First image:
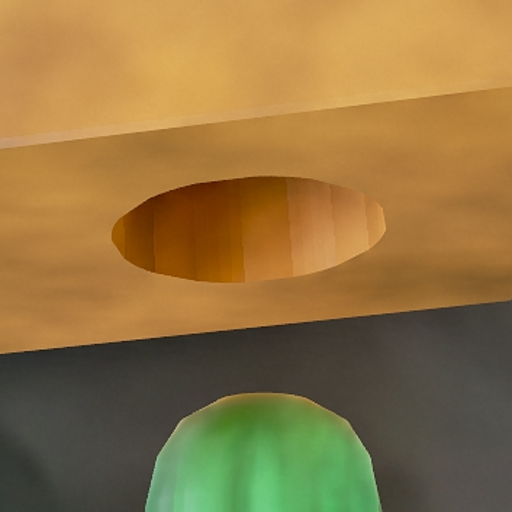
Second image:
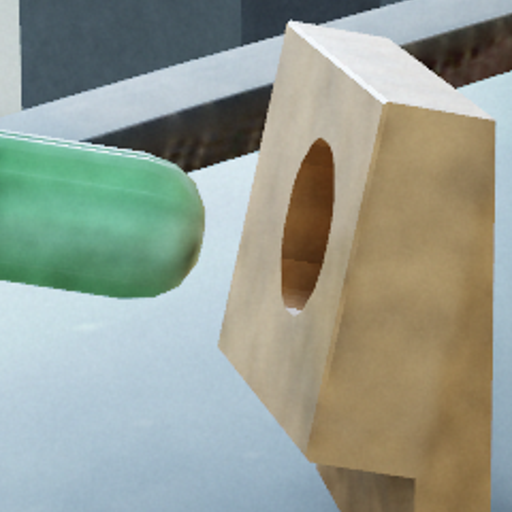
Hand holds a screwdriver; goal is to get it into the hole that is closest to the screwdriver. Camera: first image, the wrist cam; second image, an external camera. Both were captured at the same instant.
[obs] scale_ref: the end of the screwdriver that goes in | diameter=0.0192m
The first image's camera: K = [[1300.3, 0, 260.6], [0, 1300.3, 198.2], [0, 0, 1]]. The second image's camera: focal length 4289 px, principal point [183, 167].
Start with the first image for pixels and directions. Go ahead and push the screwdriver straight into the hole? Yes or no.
No. Swing the screwdriver's tail end 4° right, pivoting on its leading end. Move the screwdriver 4 mm closer to the camera. Then guide it straight in.
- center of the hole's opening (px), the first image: [249, 234]
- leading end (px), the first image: [264, 399]
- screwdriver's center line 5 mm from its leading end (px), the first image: [263, 458]
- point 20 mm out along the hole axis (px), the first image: [264, 463]
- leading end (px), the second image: [201, 236]
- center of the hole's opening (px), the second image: [307, 226]
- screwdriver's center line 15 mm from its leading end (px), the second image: [90, 219]
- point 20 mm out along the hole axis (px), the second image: [161, 201]
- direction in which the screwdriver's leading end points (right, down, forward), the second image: [0.98, 0.16, 0.16]
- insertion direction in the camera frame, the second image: [0.96, 0.16, 0.23]
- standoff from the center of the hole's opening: 14 mm
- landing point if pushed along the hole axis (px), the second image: [301, 253]
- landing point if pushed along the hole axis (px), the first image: [254, 250]
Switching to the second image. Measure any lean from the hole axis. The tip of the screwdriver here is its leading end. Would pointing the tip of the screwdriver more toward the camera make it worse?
Yes
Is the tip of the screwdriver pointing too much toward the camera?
Yes
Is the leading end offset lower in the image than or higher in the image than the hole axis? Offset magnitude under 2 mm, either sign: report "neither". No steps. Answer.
lower
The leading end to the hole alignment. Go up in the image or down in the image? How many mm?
4 mm up
